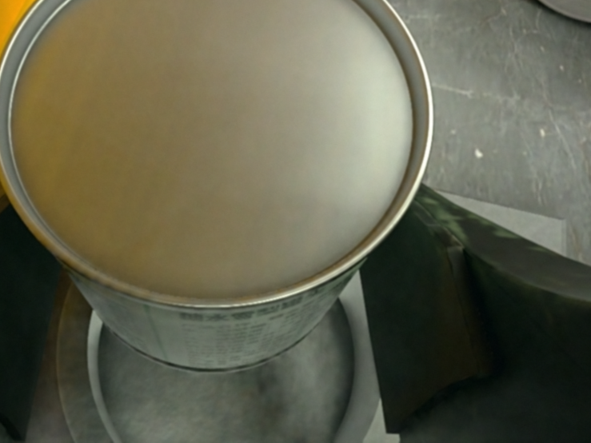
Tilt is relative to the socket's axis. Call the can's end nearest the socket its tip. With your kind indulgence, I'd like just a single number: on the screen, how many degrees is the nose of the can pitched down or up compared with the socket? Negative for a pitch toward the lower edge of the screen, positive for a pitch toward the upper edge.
-4°

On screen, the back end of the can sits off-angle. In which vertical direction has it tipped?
Up

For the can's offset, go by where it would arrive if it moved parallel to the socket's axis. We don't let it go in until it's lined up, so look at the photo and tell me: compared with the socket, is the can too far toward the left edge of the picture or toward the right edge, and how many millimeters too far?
Toward the left edge, 7.1 mm

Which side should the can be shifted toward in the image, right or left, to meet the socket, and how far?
Right, 7.1 mm

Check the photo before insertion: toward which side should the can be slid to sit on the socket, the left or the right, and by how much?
The right, 7.1 mm

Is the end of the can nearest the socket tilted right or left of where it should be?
right

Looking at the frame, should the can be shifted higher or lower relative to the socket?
Lower
